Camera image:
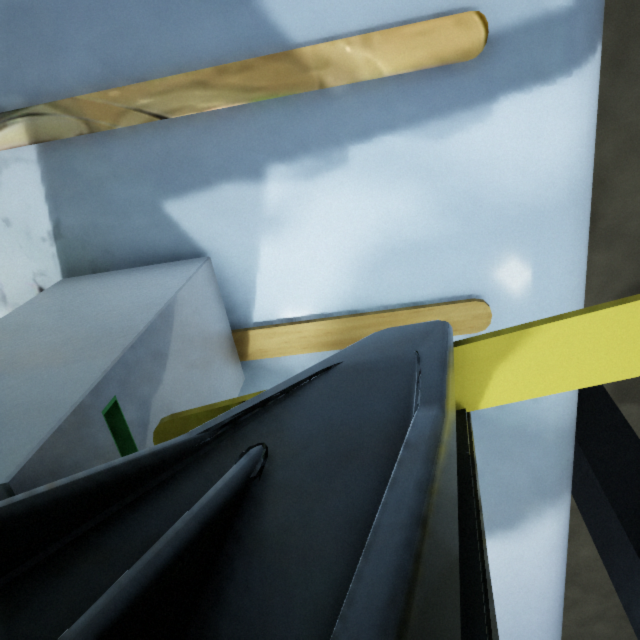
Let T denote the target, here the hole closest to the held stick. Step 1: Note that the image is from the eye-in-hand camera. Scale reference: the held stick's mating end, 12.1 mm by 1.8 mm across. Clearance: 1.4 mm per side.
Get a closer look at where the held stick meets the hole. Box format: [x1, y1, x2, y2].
[60, 380, 220, 540]
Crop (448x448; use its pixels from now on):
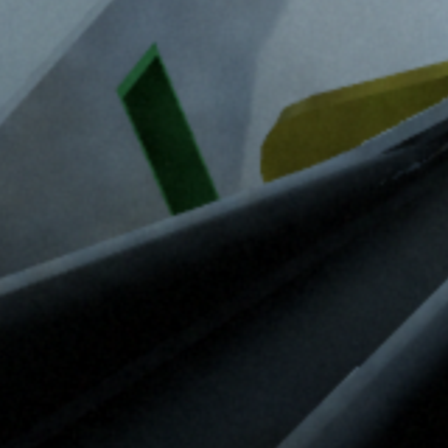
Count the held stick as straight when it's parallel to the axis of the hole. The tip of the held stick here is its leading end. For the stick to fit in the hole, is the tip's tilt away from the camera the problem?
Yes
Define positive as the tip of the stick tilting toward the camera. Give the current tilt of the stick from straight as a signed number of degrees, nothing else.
-4
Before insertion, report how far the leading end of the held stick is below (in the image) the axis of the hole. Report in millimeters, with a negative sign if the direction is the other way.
1.8
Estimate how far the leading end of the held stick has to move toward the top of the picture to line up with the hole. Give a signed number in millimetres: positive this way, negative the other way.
1.8
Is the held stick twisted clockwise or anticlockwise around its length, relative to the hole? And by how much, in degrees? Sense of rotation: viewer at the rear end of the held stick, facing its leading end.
anticlockwise, 1 degree
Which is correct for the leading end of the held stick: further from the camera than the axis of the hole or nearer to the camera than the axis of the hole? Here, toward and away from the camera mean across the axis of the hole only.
further
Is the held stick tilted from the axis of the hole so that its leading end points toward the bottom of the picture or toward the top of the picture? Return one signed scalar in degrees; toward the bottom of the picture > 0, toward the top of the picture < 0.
7
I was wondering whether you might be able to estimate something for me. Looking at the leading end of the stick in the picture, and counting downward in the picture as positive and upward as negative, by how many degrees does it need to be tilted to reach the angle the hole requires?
-7°
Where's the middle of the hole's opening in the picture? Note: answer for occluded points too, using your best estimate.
(181, 172)
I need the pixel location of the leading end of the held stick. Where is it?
(275, 191)
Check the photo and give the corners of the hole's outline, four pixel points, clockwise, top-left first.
(157, 54), (233, 238), (205, 287), (122, 98)
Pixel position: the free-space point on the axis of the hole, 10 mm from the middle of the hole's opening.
(328, 157)
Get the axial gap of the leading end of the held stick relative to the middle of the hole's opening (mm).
3.7 mm
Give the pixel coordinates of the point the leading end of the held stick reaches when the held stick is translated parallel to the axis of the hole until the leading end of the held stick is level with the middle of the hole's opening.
(224, 196)
